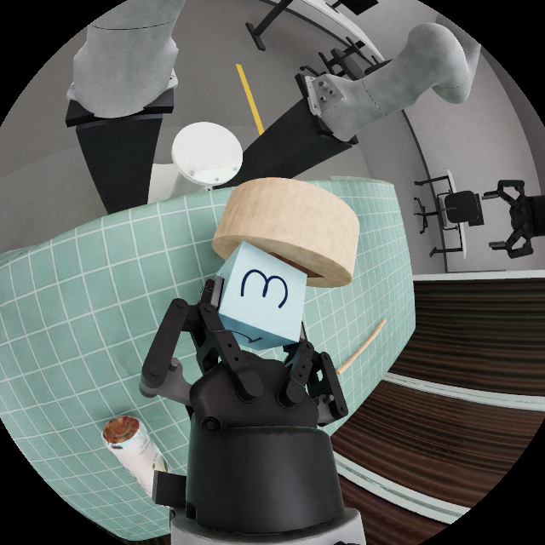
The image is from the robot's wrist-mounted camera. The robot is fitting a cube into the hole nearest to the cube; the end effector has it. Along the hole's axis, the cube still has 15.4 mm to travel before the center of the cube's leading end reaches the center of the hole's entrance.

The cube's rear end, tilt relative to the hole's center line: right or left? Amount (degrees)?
2° right
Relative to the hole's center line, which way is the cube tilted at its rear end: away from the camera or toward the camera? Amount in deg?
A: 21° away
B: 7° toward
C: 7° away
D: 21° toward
D
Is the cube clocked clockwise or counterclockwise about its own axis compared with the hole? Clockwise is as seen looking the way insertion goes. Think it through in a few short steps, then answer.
Across its leading end, its midline runs from [227, 258] to [286, 287]
Matched to the hole, that would run from [229, 256] to [283, 288]
So it's rolled about 8° counterclockwise
Final answer: counterclockwise
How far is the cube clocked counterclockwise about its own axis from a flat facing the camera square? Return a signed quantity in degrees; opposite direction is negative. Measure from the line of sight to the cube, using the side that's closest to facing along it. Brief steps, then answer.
Across its leading end, its midline runs from [227, 258] to [286, 287]
Square to the camera, that would run from [225, 264] to [291, 282]
So it's rolled about 21° clockwise
Final answer: -21
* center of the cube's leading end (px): [258, 273]
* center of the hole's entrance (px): [280, 267]
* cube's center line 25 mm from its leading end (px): [252, 295]
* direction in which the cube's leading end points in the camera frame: [0.18, -0.82, 0.55]
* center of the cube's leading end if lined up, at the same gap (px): [276, 281]
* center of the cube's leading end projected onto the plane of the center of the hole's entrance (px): [262, 259]
